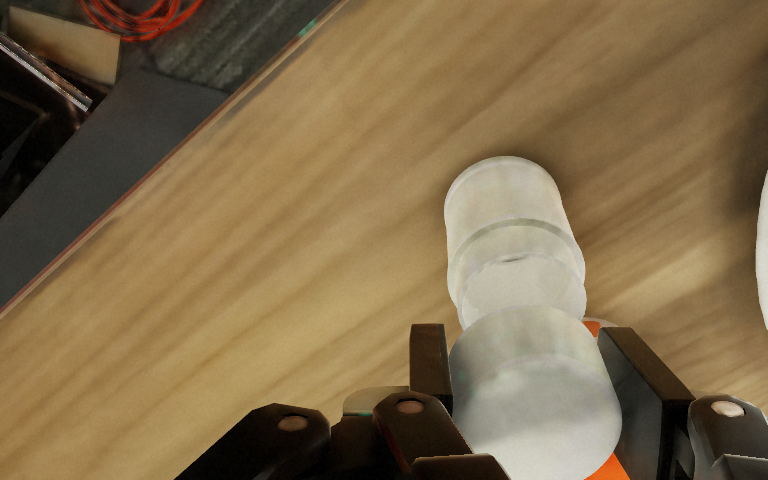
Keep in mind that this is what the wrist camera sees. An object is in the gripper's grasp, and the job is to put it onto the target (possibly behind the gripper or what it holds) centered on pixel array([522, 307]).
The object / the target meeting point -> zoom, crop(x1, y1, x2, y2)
crop(300, 110, 670, 480)
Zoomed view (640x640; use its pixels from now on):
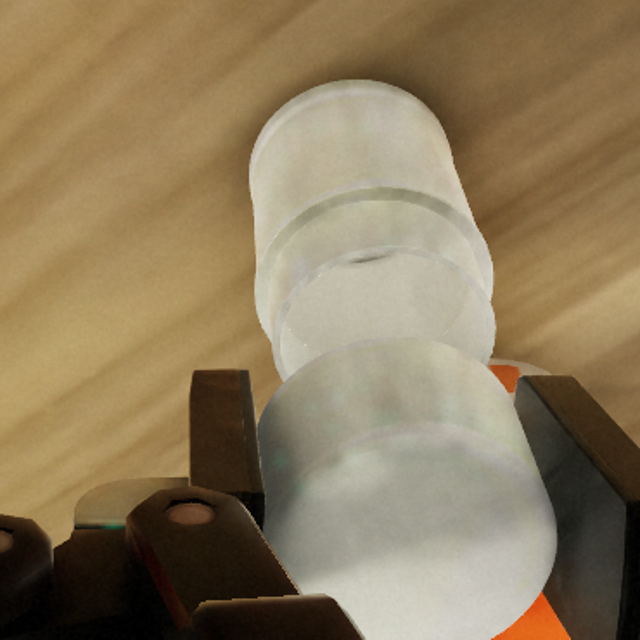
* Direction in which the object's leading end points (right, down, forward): [0.00, -0.46, 0.89]
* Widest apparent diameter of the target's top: 225 px
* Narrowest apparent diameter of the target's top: 178 px
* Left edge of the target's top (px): (273, 362)
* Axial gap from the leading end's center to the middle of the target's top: 18.1 mm
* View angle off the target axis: 38 degrees
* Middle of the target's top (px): (384, 341)
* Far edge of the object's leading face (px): (406, 549)
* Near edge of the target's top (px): (365, 250)
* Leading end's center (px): (385, 449)
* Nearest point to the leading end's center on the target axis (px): (403, 431)

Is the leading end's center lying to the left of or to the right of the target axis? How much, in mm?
2.6 mm left

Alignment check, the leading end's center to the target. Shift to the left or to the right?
Right
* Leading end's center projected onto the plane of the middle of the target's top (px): (367, 359)

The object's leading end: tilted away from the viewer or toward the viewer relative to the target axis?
Away

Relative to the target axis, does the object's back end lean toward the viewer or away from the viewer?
Toward

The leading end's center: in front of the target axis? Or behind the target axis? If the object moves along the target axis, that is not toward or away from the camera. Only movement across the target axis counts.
Behind

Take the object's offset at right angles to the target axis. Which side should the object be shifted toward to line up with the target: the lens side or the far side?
the lens side
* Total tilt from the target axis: 4 degrees
